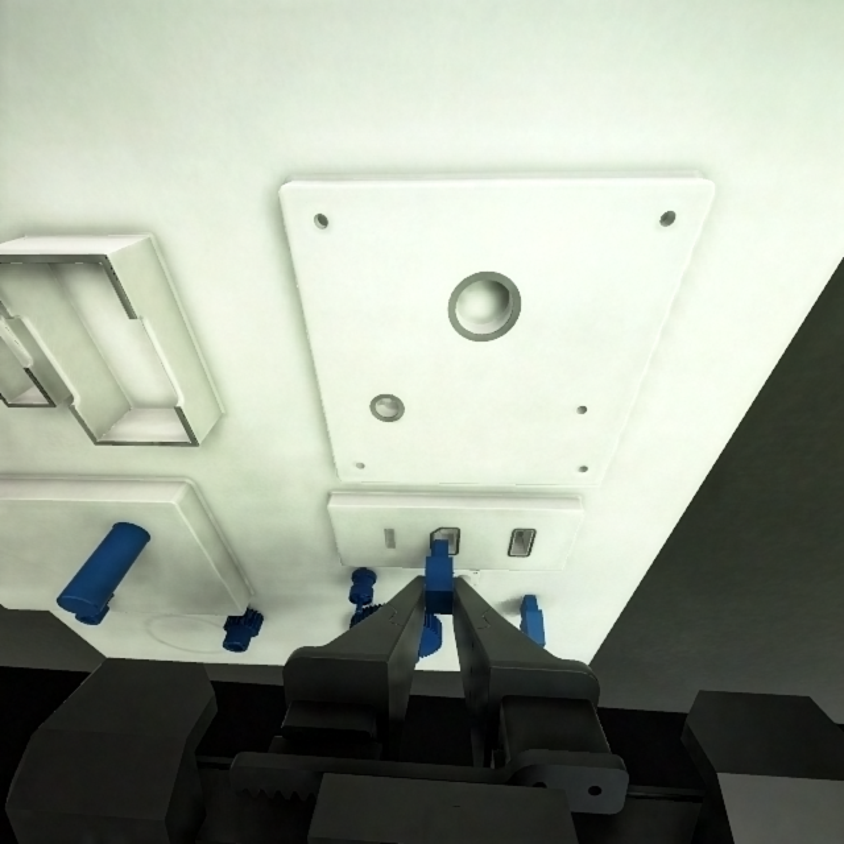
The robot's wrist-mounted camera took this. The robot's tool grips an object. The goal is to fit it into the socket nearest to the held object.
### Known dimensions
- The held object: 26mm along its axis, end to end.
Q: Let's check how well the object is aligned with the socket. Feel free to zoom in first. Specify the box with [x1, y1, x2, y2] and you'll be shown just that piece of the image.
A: [370, 510, 510, 650]
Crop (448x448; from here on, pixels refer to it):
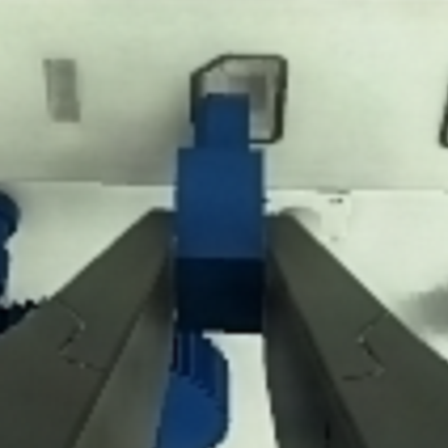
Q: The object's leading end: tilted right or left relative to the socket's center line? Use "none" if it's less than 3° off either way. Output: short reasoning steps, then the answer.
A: Leading end at x=222, y=125
20 mm back along its center line: x=220, y=253
If it were straight, that would be at x=223, y=251
The difference has a component of 3.0 px left
At about 7.23 px/mm, that's 3.0 / 7.23 = 0.4 mm
Its back end leans asin(0.4 / 20) = 1° that way, so its leading end points right
So: none
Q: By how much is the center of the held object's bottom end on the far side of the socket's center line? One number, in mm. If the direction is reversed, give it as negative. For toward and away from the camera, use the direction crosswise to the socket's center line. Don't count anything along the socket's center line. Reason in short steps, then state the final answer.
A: Leading end at x=222, y=125, socket at x=238, y=100
Gap along the axis ≈ 3.4 mm
Pushed straight in, it lands at x=222, y=106
Its miss has a component of 5.7 px farther from the camera
Scale that way ≈ 3.9 px/mm
Offset = 5.7 / 3.9 = 1.5 mm
So: 1.5
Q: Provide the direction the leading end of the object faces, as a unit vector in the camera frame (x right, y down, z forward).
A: [0.05, -0.63, 0.77]
